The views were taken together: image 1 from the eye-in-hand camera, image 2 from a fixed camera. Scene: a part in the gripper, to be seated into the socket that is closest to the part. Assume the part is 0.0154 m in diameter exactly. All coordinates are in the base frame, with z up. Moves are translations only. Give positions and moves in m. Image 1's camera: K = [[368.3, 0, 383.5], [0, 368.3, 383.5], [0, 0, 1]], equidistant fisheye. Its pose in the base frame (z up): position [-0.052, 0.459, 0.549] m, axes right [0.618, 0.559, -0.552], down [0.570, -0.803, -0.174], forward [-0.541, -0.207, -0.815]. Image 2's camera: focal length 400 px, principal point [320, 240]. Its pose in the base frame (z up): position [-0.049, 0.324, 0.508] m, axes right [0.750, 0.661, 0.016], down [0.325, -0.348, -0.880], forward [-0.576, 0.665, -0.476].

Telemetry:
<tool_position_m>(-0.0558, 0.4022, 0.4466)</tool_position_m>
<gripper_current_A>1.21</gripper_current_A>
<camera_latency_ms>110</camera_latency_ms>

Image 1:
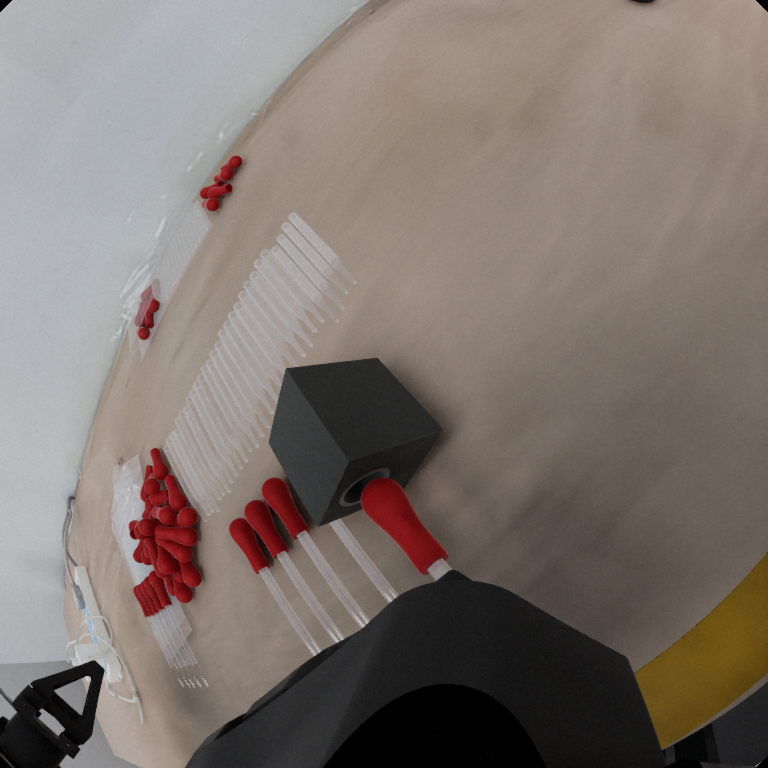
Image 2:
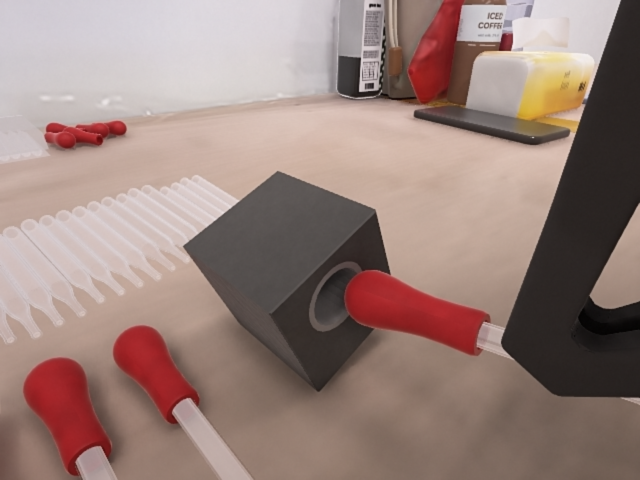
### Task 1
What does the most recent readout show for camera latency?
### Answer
110 ms

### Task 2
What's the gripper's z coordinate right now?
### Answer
0.4466

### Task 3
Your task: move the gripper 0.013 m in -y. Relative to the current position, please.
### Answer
(0.0000, -0.0130, 0.0000)

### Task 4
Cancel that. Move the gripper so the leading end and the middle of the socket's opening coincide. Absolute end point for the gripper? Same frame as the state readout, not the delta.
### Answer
(-0.0575, 0.3988, 0.4454)
